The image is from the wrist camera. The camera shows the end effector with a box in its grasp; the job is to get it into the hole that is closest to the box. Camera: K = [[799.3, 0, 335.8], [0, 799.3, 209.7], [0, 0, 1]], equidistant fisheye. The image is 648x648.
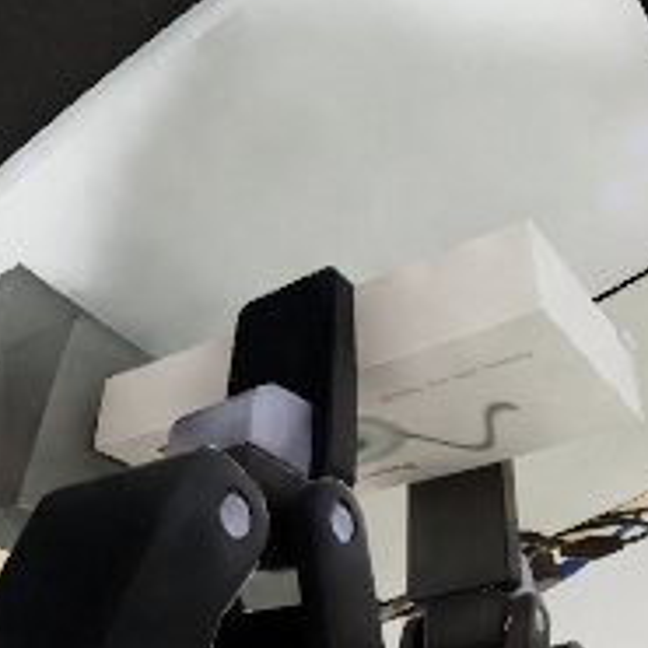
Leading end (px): (184, 453)
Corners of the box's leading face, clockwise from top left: (104, 378), (259, 456), (255, 517), (92, 448)
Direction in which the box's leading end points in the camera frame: [-0.81, 0.36, 0.46]
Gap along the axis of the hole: 0.27 cm
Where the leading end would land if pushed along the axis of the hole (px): (175, 455)
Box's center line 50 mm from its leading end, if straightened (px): (376, 402)
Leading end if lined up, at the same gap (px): (192, 460)
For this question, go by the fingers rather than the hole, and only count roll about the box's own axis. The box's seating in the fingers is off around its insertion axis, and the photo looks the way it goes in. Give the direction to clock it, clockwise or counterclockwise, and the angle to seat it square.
clockwise, 6.3°
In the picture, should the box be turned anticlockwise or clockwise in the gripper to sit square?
clockwise
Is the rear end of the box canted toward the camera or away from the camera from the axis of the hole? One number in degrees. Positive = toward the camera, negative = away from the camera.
0.2
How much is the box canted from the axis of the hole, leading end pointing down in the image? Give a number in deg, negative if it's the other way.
0.3
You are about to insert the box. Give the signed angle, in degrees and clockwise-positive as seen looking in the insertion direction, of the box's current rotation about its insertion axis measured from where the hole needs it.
-6.0°
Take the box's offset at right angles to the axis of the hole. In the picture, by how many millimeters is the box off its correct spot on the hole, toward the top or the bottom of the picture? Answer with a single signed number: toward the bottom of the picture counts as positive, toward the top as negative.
-1.9 mm
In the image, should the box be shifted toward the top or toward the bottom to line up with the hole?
Toward the bottom
